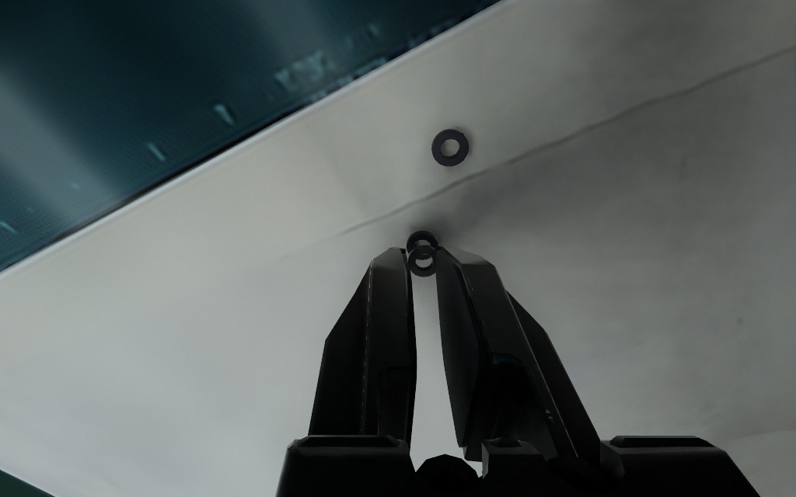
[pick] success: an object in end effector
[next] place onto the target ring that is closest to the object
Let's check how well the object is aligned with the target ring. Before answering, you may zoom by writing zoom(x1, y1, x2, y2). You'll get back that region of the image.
zoom(370, 210, 470, 310)
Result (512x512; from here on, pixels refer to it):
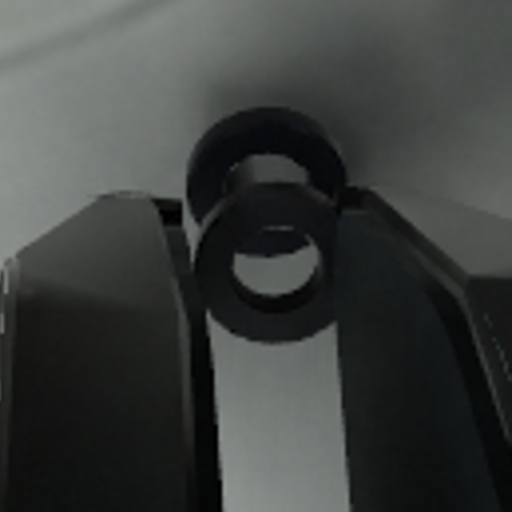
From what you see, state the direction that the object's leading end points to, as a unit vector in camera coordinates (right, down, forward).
[-0.01, -0.37, 0.93]
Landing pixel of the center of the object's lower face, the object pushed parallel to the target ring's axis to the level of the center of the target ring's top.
[270, 222]
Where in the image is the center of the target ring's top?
[267, 192]
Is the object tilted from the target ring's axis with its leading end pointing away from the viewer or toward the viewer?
away
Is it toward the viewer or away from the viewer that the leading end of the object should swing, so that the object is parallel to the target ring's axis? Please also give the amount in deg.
toward, 10.6°
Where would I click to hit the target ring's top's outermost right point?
[348, 183]
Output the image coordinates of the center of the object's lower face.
[274, 255]
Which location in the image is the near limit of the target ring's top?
[259, 122]
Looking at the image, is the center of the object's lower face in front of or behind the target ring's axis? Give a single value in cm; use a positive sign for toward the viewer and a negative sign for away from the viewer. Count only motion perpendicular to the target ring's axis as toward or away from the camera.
-0.21
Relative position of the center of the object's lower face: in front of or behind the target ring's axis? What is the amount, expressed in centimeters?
behind, 0.21 cm
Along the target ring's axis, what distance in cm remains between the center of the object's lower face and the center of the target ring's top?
0.35 cm
